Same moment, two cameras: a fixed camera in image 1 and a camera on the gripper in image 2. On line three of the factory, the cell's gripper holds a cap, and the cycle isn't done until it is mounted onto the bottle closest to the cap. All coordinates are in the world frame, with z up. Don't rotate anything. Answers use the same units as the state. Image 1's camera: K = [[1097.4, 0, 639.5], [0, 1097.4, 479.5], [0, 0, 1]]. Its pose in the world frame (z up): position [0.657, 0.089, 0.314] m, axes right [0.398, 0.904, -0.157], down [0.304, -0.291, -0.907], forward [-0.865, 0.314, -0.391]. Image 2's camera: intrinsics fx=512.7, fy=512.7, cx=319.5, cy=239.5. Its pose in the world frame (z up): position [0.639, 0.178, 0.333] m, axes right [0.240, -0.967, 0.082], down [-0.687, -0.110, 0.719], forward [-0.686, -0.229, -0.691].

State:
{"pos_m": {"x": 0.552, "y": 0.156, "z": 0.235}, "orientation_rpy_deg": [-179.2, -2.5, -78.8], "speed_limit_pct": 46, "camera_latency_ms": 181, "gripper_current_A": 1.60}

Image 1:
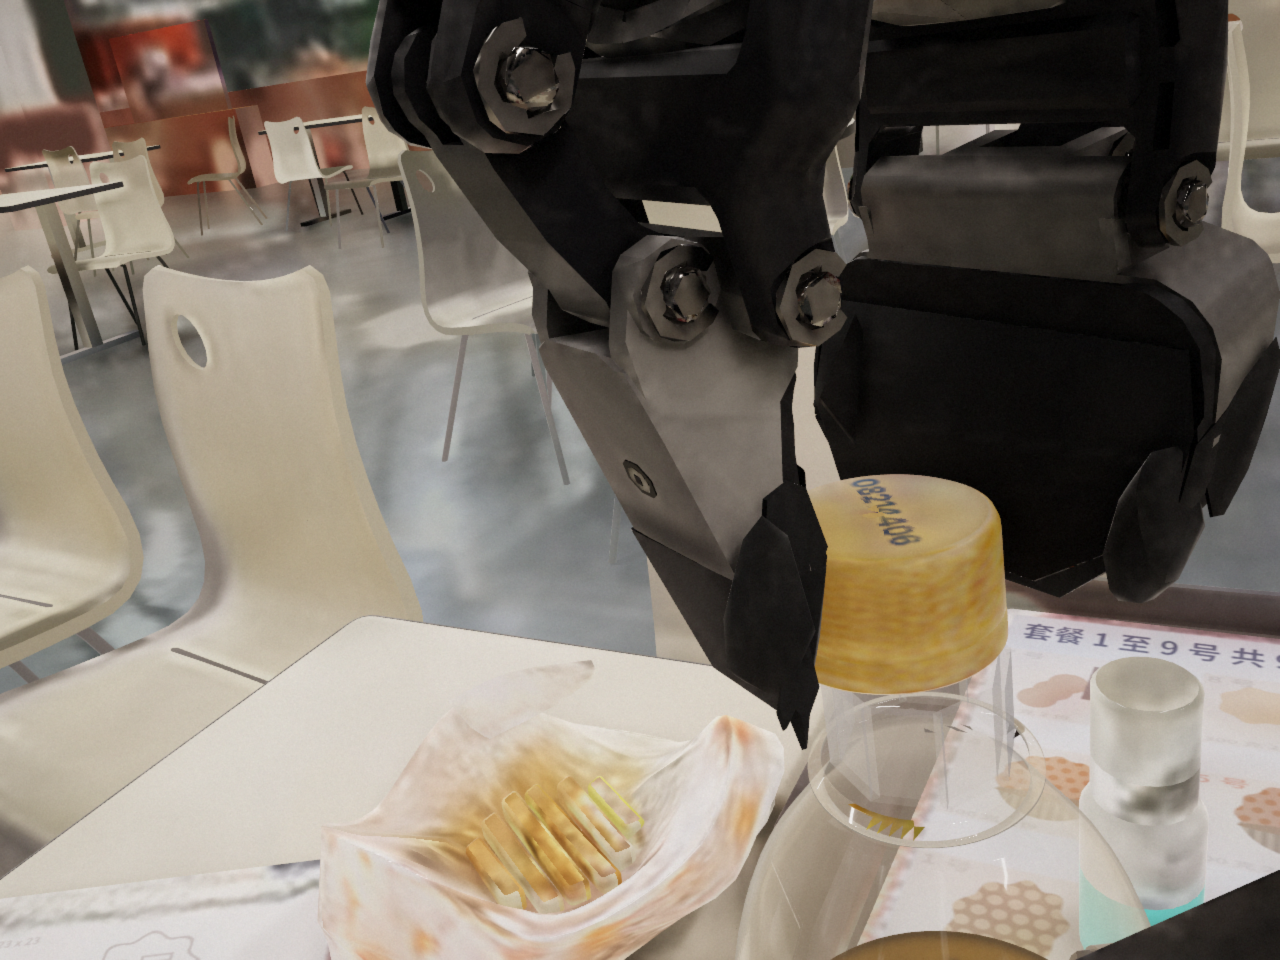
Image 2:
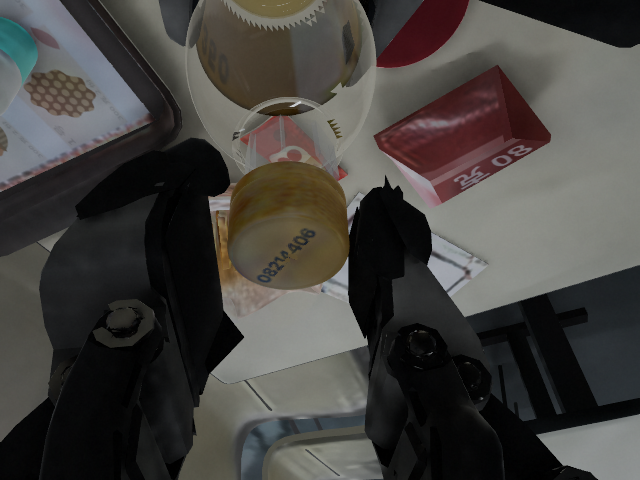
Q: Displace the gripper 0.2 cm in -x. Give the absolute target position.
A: {"x": 0.550, "y": 0.156, "z": 0.235}
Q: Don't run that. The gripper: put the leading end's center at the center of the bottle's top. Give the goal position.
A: {"x": 0.557, "y": 0.156, "z": 0.234}
